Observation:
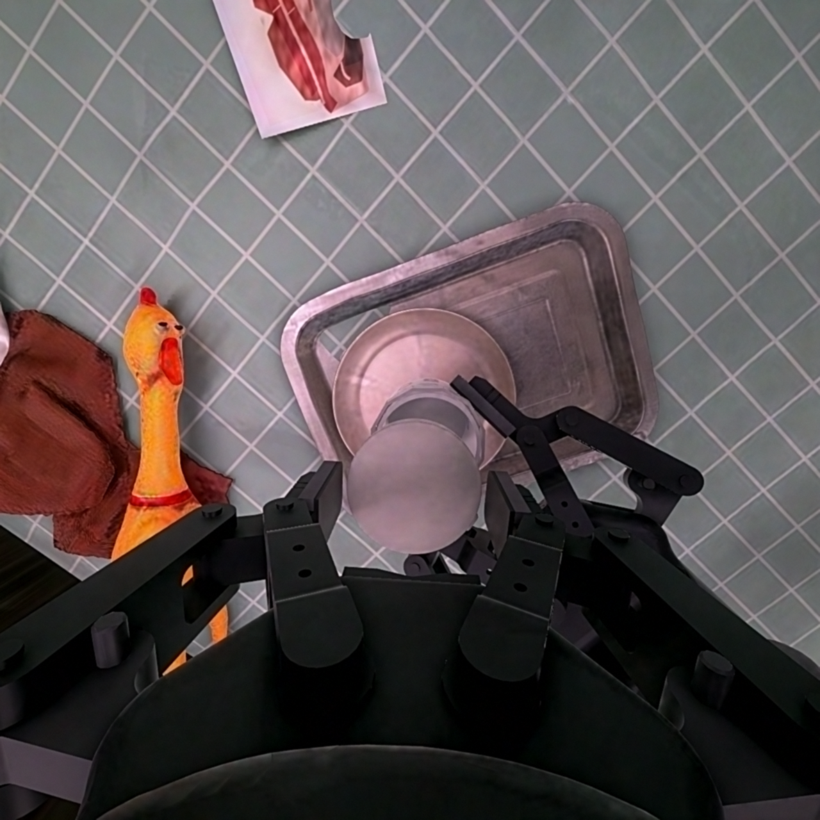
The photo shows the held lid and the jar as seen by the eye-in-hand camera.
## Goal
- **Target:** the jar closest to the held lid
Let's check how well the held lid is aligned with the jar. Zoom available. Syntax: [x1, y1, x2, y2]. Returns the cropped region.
[280, 340, 570, 630]
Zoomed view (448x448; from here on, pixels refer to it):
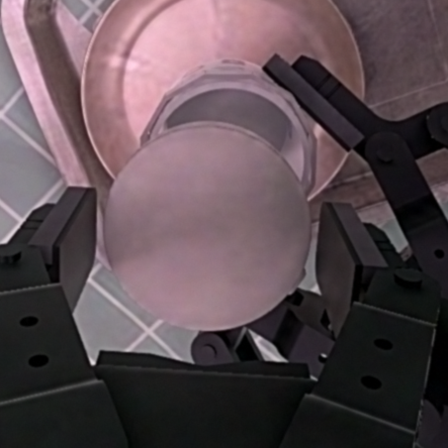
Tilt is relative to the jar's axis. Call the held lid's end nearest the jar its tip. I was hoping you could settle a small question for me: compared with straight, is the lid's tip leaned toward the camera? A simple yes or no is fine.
No
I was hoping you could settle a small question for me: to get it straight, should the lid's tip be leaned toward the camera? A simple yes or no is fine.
Yes
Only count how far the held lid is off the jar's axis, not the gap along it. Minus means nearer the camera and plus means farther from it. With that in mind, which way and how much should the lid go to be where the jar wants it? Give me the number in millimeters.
-15 mm
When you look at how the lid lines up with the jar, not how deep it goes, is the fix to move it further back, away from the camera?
No
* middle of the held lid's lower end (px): [213, 222]
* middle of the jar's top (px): [228, 162]
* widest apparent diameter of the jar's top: 164 px
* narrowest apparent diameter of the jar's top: 156 px
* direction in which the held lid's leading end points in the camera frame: [0.03, -0.08, 1.00]
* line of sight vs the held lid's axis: 16 degrees
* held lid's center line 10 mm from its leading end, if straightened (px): [213, 238]
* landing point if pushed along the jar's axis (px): [213, 212]
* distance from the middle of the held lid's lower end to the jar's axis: 15 mm
